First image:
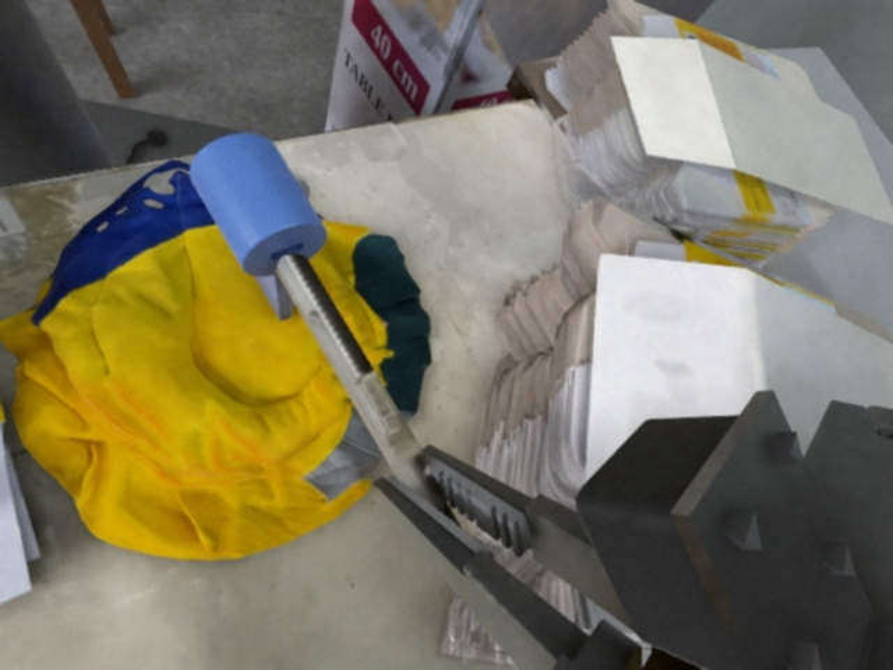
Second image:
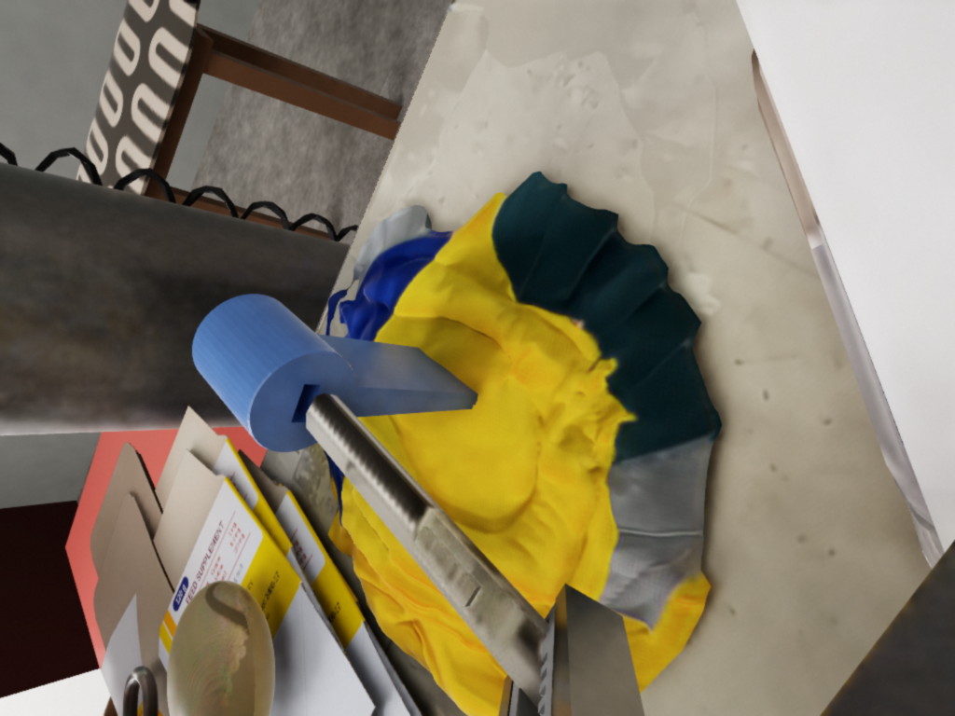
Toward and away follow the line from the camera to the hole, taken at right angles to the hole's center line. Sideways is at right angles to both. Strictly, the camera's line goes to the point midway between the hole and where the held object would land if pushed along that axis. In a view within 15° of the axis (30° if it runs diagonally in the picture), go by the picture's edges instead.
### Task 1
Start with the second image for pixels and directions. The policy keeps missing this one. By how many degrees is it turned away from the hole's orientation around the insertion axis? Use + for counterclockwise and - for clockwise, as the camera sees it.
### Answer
-8°
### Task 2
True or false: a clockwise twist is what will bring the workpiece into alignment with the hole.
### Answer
False
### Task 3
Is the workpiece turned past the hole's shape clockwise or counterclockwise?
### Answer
clockwise
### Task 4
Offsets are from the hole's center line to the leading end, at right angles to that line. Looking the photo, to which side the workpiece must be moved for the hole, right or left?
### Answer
Left
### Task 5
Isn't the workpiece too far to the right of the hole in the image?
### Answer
Yes
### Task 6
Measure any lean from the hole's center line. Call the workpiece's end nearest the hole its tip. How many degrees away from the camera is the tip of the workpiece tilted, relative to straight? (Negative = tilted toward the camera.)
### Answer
2°
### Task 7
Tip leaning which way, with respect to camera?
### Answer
Away from the camera.
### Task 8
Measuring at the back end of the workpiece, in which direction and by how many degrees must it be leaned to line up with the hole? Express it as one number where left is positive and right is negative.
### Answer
-2°
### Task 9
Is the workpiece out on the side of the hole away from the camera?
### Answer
Yes
